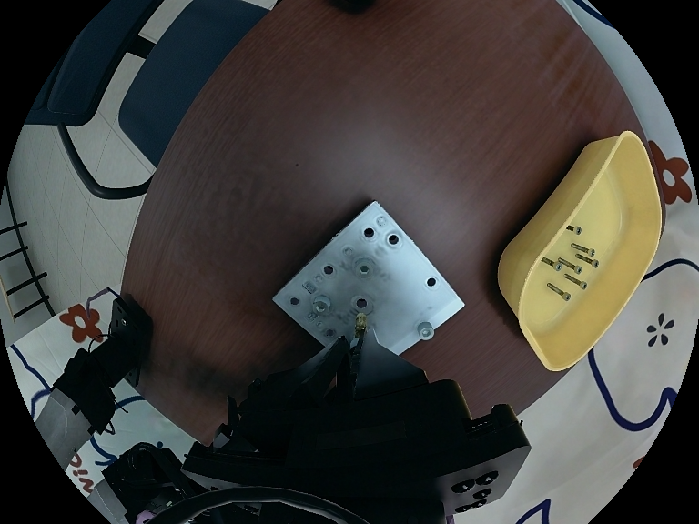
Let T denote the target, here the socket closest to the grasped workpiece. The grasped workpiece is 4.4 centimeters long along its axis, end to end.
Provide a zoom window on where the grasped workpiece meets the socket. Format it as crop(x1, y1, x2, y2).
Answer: crop(310, 260, 410, 360)
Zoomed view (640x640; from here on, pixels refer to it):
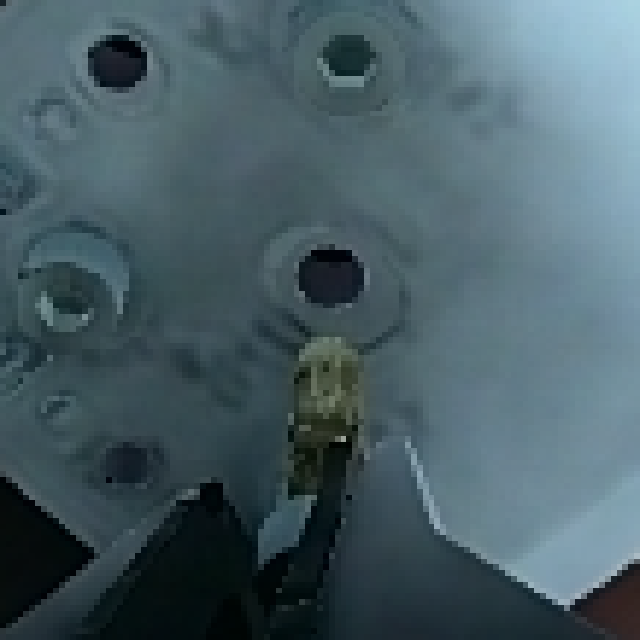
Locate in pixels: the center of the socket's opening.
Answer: (330, 278)
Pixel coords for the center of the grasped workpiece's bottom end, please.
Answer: (327, 362)
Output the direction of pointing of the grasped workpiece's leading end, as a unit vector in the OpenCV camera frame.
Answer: [0.05, -0.30, 0.95]
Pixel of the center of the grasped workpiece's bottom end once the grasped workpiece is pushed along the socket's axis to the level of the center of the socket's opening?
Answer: (329, 322)
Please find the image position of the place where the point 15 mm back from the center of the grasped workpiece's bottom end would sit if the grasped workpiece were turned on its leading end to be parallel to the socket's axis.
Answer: (324, 432)
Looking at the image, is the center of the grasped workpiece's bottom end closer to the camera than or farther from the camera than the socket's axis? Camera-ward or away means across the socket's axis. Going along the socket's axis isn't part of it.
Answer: farther
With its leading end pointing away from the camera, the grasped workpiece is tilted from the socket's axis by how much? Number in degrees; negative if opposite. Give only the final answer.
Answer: 0.5
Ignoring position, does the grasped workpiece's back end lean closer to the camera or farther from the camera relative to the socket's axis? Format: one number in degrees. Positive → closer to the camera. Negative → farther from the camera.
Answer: 0.5
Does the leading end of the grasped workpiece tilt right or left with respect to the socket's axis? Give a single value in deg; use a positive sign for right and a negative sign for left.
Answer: -0.7
